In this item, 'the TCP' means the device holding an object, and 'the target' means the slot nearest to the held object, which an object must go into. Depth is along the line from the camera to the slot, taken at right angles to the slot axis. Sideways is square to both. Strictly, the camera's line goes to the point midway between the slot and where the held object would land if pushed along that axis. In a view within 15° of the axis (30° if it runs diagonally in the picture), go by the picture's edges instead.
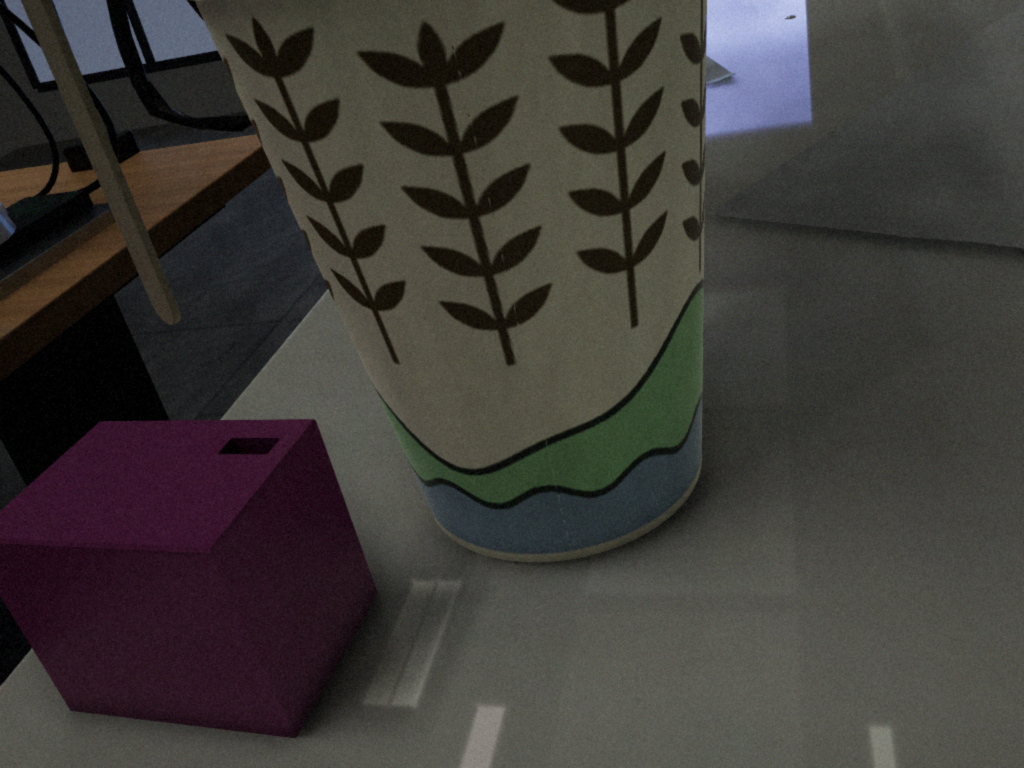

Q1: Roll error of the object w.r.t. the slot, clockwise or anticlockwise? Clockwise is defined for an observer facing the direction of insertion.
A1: clockwise

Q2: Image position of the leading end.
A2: (172, 322)

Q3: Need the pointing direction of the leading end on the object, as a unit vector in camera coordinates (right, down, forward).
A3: [0.20, 0.85, 0.49]

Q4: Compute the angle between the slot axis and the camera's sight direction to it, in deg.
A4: 61.9°

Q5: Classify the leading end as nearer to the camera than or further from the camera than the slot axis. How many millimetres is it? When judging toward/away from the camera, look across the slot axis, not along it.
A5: nearer, 0.1 mm

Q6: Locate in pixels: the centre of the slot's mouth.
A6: (248, 446)

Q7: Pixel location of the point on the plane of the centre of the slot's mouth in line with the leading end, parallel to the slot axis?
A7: (227, 454)

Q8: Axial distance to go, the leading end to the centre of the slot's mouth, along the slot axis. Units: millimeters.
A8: 25.5 mm

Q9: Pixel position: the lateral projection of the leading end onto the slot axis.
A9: (195, 314)

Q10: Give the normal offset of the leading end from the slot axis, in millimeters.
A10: 3.7 mm
